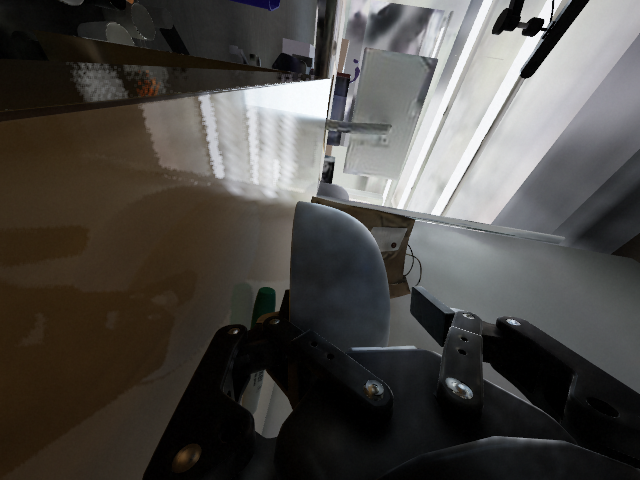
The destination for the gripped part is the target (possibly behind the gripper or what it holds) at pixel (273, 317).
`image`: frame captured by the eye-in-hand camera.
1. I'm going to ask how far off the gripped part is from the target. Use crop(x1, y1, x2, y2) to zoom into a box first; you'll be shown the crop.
crop(120, 130, 470, 480)
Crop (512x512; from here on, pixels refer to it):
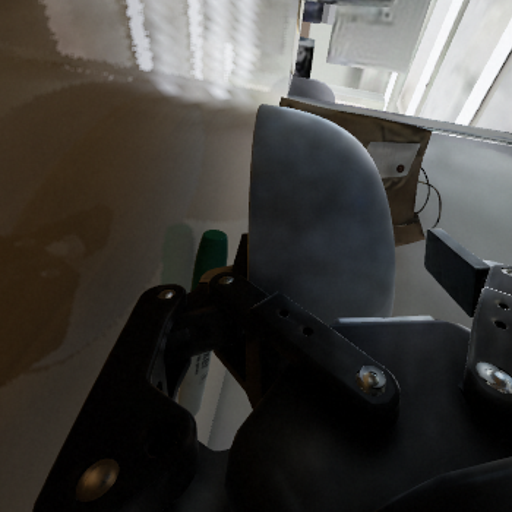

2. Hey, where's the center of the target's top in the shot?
(224,274)

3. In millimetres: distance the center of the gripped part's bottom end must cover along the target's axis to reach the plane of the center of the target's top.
20.9 mm

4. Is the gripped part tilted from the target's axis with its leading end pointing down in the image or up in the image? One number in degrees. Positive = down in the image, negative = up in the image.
+10.7

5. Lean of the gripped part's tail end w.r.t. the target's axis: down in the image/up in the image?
up

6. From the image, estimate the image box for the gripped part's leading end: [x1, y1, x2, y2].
[245, 104, 269, 419]

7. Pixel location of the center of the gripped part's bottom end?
(263,241)

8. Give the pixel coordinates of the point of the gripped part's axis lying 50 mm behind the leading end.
(339,240)

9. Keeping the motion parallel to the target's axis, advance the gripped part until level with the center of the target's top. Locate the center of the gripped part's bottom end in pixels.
(231,235)

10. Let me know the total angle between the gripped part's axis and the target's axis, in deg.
10.8 deg
